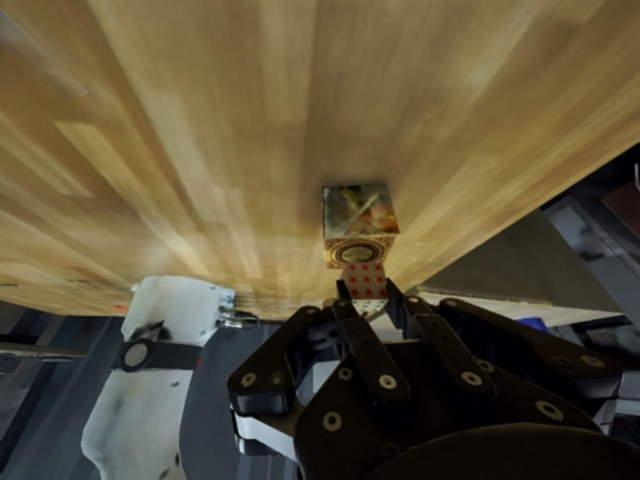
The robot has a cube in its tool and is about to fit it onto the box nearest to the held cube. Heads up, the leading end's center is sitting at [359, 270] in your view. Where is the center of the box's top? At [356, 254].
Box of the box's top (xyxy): [322, 234, 398, 270]
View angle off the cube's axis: 64°
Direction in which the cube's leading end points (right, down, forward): [-0.02, -0.82, 0.57]
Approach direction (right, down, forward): [-0.01, -0.84, 0.55]
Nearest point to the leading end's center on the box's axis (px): [358, 270]
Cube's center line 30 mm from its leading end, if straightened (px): [364, 306]
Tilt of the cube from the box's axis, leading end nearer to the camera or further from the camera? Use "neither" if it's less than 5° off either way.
neither
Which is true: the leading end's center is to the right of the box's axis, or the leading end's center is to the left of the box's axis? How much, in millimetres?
Right, 1 mm
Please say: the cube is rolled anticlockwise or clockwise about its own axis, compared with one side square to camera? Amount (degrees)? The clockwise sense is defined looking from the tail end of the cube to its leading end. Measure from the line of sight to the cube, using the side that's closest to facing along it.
Clockwise, 16°
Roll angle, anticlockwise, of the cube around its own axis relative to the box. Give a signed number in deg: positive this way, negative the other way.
-7
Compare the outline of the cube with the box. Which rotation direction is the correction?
Counterclockwise
